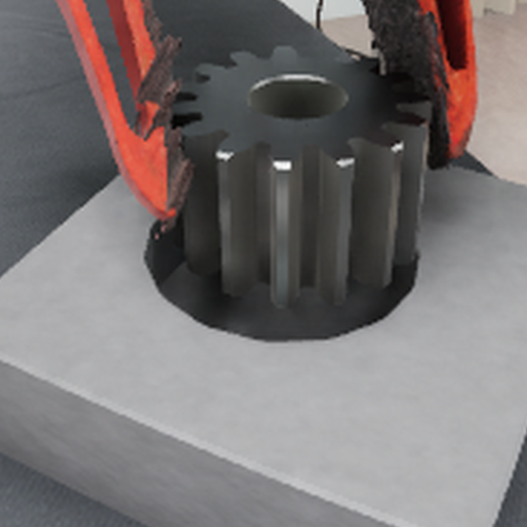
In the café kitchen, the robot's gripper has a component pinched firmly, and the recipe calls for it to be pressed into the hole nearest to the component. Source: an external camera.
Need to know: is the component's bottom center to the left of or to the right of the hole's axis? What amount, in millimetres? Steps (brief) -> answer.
Bottom at (296, 229), hole at (282, 247)
Gap along the axis ≈ 1.9 mm
Pushed straight in, it lands at (295, 239)
Its miss has a component of 12.6 px to the right
Scale that way ≈ 5.81 px/mm
Offset = 12.6 / 5.81 = 2.2 mm
Final answer: 2.2 mm right
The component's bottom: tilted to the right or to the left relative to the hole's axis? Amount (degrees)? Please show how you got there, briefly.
Bottom at (296, 229)
20 mm back along its center line: (297, 126)
If it were straight, that would be at (301, 127)
The difference has a component of 4.5 px to the left
At about 6.27 px/mm, that's 4.5 / 6.27 = 0.7 mm
Its rear end leans asin(0.7 / 20) = 2° that way, so its bottom points to the right
Final answer: 2° right
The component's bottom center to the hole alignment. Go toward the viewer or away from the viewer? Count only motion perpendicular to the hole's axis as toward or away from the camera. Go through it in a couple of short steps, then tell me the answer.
Bottom at (296, 229), hole at (282, 247)
Gap along the axis ≈ 1.9 mm
Pushed straight in, it lands at (295, 239)
Its miss has a component of 9.4 px away from the viewer
Scale that way ≈ 3.48 px/mm
Offset = 9.4 / 3.48 = 2.7 mm
Final answer: toward
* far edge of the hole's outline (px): (287, 174)
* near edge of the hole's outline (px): (275, 342)
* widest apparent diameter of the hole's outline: 272 px
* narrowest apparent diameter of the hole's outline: 166 px
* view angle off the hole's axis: 53°
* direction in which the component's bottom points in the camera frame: [0.10, 0.83, 0.55]
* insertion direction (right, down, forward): [0.07, 0.82, 0.57]
